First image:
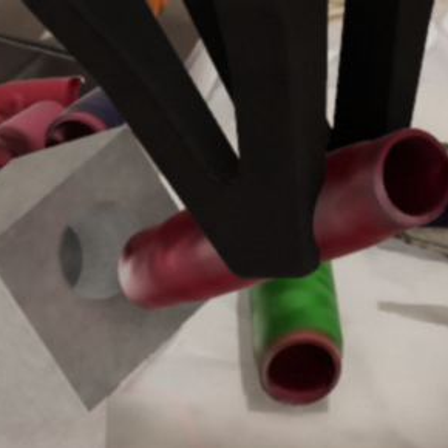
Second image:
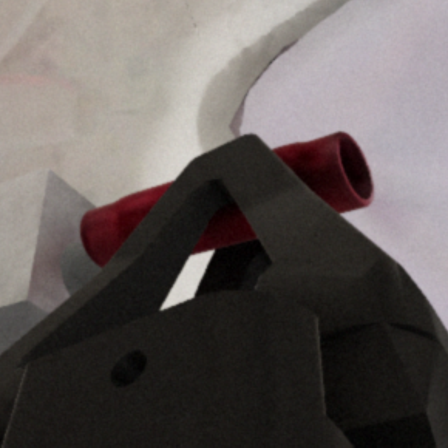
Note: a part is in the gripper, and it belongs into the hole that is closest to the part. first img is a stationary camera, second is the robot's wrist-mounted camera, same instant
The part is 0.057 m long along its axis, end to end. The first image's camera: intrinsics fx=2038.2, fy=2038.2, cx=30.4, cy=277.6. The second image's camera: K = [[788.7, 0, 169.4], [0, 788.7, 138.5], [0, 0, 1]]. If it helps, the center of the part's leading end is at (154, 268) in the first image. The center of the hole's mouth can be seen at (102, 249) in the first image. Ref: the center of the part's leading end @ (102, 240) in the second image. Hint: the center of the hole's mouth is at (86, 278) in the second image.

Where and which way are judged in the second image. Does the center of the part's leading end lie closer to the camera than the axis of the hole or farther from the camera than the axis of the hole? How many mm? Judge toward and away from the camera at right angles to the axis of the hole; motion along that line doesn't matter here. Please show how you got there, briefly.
The second image: leading end at (102, 240), hole at (86, 278)
The first image: leading end at (154, 268), hole at (102, 249)
Let g be the gap along the axis, d the offset away from the second image's camera, and s the offset downward in the second image
s ≈ -6.6 mm
In the second image it looks 5.2 mm out along the axis: 0.82 g + 0.57 d + 0.01 s = 5.2
In the first image it looks 4.6 mm across the axis (down is positive): 0.87 d - 0.49 s = 4.6
Solving: g = 5.3 mm, d = 1.6 mm
Final answer: Farther, 1.6 mm
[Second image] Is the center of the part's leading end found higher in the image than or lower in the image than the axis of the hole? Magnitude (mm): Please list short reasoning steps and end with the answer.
Leading end at (102, 240), hole at (86, 278)
Gap along the axis ≈ 5.4 mm
Pushed straight in, it lands at (82, 246)
Its miss has a component of 31.4 px up in the image
Scale that way ≈ 4.78 px/mm
Offset = 31.4 / 4.78 = 6.6 mm
Final answer: Higher, 6.6 mm
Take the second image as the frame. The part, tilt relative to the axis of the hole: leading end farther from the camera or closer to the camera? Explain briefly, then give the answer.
Leading end at (102, 240)
50 mm back along its center line: (318, 179)
If it were straight, that would be at (326, 173)
The difference has a component of 8.1 px closer to the camera
At about 1.65 px/mm, that's 8.1 / 1.65 = 4.9 mm
Its back end leans asin(4.9 / 50) = 6° that way, so its leading end points farther from the camera
Final answer: Farther
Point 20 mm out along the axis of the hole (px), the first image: (180, 232)
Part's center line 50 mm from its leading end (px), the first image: (378, 188)
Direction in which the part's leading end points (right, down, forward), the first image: [-0.55, 0.21, 0.81]
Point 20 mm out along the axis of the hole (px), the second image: (167, 255)
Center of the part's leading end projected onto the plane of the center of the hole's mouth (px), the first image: (133, 272)
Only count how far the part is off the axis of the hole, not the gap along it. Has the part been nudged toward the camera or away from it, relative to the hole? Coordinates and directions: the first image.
Away from it
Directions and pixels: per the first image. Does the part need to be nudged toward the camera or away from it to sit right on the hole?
Toward it
